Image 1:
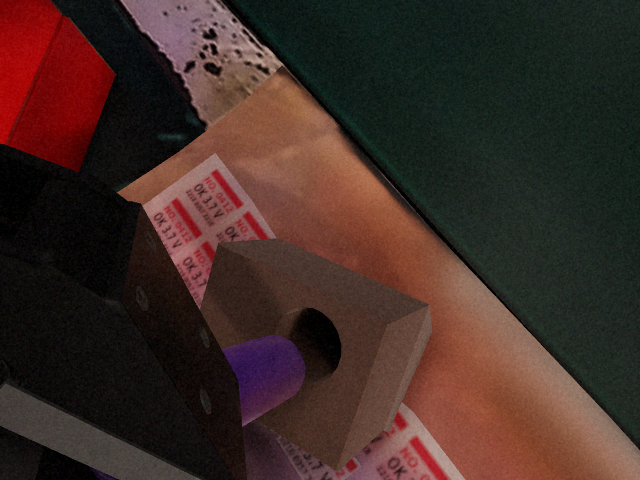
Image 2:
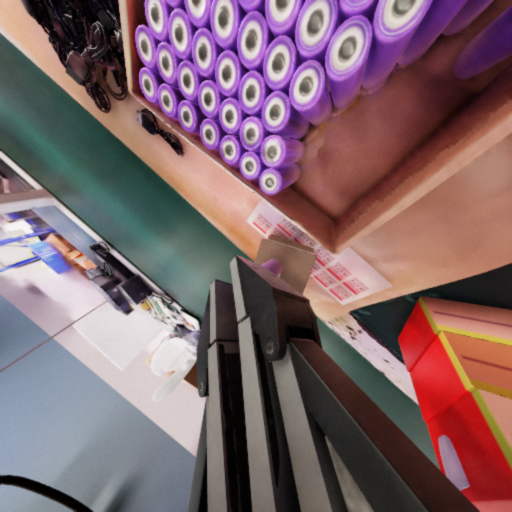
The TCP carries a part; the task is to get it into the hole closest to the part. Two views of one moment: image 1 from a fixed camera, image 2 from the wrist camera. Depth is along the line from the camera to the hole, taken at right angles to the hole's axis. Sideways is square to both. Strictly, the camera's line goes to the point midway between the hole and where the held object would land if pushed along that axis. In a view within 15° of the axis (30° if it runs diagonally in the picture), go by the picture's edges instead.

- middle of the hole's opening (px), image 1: x=306, y=345
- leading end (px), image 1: x=275, y=367
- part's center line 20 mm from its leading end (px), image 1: x=242, y=382
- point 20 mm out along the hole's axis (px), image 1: x=267, y=361
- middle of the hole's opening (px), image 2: x=271, y=269
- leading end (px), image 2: x=274, y=266
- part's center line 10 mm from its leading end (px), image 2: x=271, y=269
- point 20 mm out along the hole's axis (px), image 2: x=268, y=274
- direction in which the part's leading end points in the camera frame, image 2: [0.39, -0.19, 0.90]
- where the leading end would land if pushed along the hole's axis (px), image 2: x=275, y=265
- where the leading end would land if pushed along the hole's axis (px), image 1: x=292, y=360
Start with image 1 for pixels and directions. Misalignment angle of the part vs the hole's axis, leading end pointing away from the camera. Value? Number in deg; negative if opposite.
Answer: 10
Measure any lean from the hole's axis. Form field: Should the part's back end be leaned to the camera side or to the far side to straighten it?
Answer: The back end should be leaned 10° to the far side.
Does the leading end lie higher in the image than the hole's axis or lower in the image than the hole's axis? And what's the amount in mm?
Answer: lower, 2.2 mm
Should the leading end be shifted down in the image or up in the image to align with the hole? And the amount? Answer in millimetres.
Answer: up, 2.2 mm
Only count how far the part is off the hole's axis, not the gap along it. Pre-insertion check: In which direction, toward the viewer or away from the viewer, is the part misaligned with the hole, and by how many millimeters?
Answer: Away from the viewer, 6.5 mm
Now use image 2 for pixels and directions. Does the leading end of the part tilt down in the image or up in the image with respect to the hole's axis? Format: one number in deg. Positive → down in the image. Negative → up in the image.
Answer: -5
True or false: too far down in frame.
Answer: False
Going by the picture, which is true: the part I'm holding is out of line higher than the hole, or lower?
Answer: higher
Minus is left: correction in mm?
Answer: -4.6 mm
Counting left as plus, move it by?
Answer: 4.6 mm
